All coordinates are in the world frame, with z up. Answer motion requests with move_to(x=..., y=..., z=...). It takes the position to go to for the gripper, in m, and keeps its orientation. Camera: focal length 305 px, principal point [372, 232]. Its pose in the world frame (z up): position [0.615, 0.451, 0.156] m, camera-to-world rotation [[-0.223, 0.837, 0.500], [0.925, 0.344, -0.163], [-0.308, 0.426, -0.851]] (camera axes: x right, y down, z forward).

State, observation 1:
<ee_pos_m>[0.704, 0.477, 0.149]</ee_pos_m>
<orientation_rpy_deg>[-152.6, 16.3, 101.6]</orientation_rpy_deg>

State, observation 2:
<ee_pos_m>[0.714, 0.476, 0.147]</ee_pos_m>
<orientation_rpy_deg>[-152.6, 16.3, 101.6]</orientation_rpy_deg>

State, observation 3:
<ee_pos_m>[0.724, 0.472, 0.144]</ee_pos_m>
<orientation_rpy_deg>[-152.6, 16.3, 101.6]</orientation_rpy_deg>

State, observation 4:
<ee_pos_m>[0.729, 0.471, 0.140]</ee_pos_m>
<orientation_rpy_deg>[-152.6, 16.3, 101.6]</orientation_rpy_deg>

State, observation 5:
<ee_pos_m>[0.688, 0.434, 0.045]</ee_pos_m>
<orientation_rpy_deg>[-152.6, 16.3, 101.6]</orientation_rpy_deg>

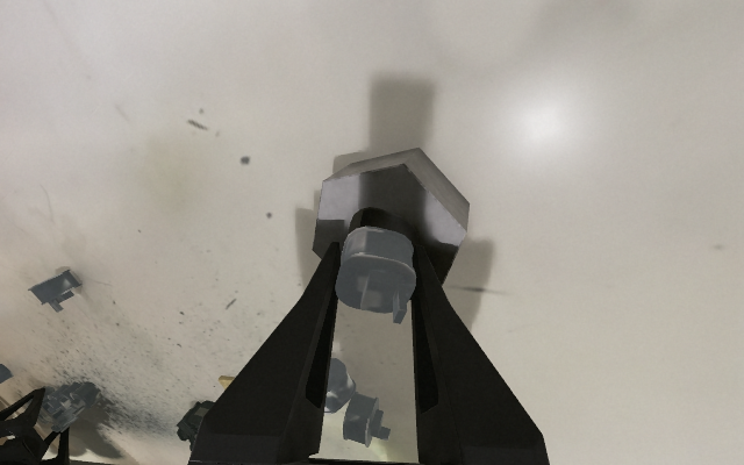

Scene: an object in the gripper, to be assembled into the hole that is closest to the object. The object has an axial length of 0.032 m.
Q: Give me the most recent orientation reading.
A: [-152.6, 16.3, 101.6]
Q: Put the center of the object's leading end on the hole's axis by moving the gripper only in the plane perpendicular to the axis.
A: move_to(x=0.684, y=0.433, z=0.045)
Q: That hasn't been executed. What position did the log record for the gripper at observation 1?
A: [0.704, 0.477, 0.149]
